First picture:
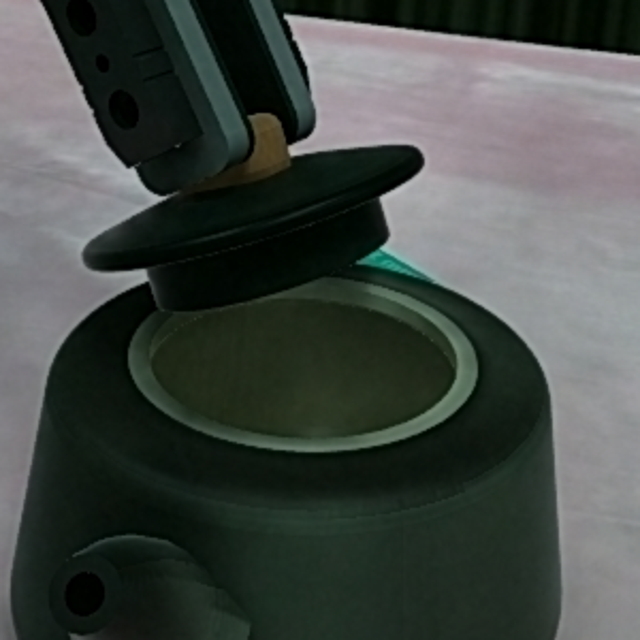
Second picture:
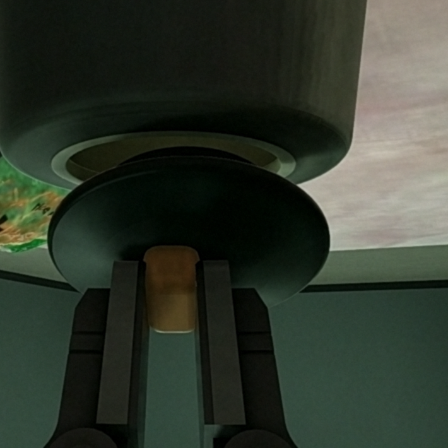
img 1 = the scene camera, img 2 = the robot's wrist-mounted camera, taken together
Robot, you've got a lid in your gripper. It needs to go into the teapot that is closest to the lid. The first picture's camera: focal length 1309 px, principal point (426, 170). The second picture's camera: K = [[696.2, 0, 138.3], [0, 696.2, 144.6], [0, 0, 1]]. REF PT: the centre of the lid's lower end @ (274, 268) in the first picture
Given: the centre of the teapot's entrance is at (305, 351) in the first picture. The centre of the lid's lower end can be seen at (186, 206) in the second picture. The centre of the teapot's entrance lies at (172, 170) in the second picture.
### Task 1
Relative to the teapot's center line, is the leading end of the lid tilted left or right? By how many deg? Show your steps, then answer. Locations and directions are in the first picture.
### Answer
Leading end at (274, 268)
10 mm back along its center line: (258, 214)
If it were straight, that would be at (277, 216)
The difference has a component of 19.6 px left
At about 5.84 px/mm, that's 19.6 / 5.84 = 3.4 mm
Its rear end leans asin(3.4 / 10) = 20° that way, so its leading end points right
Answer: right, 20°
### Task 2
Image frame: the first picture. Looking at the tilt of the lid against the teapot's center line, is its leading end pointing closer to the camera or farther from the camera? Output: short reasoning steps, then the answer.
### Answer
If it were straight, the lid would be seen about 64° from end-on
It's seen about 79° from end-on
Its rear end leans 79 - 64 = 15° farther from the camera, so its leading end points closer to the camera
Answer: closer
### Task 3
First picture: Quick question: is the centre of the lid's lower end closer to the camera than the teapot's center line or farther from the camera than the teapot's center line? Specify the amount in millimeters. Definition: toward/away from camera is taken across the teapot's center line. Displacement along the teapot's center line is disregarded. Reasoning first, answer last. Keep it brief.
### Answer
The first picture: leading end at (274, 268), teapot at (305, 351)
The second picture: leading end at (186, 206), teapot at (172, 170)
Let g be the gap along the axis, d the offset away from the first picture's camera, and s the offset to the right in the first picture
s ≈ -6.1 mm
In the first picture it looks 14.0 mm out along the axis: 0.87 g + 0.5 d + 0.01 s = 14.0
In the second picture it looks 3.2 mm across the axis (right is positive): 0.8 d + 0.6 s = 3.2
Solving: g = 11.2 mm, d = 8.6 mm
Answer: farther, 8.6 mm
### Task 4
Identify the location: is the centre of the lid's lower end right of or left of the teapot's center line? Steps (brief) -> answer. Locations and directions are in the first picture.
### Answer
Leading end at (274, 268), teapot at (305, 351)
Gap along the axis ≈ 11.4 mm
Pushed straight in, it lands at (271, 326)
Its miss has a component of 35.1 px left
Scale that way ≈ 5.75 px/mm
Offset = 35.1 / 5.75 = 6.1 mm
Answer: left
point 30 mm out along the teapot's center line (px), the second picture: (172, 293)
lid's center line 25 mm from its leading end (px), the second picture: (187, 304)
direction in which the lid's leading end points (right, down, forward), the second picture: [0.04, -0.75, 0.66]
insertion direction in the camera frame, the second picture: [0.01, -0.95, 0.30]
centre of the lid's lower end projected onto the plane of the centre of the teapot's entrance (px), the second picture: (186, 158)
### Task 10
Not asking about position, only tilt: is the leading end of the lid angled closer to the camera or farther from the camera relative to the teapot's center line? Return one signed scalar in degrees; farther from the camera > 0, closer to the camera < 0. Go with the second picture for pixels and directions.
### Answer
+24
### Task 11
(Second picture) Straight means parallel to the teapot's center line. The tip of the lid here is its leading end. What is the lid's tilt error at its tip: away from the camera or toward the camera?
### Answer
The tip is off by 24° away from the camera.
